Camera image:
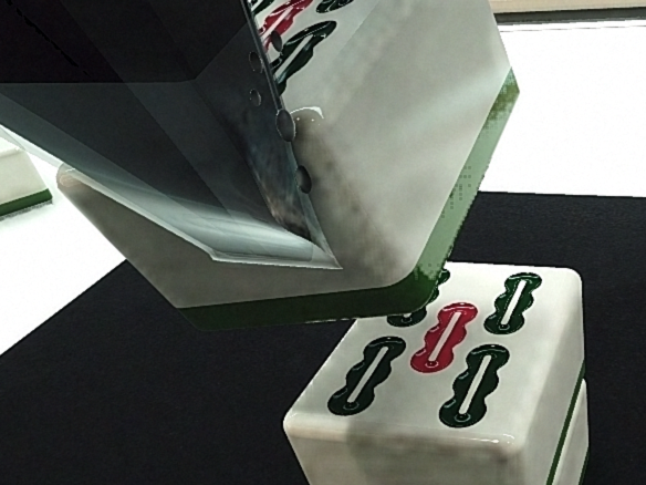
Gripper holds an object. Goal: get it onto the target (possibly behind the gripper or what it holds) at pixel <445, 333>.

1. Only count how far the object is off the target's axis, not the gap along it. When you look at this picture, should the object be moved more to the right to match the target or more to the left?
right
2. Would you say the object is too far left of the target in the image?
Yes
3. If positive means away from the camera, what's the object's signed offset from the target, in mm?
+2.9 mm
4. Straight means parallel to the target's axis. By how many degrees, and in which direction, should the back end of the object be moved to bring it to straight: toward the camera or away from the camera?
4°, away from the camera
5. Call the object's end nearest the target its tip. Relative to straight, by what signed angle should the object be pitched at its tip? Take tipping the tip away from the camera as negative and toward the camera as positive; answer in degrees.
+4°
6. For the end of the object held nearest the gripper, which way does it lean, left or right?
left
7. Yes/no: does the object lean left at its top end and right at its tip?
yes
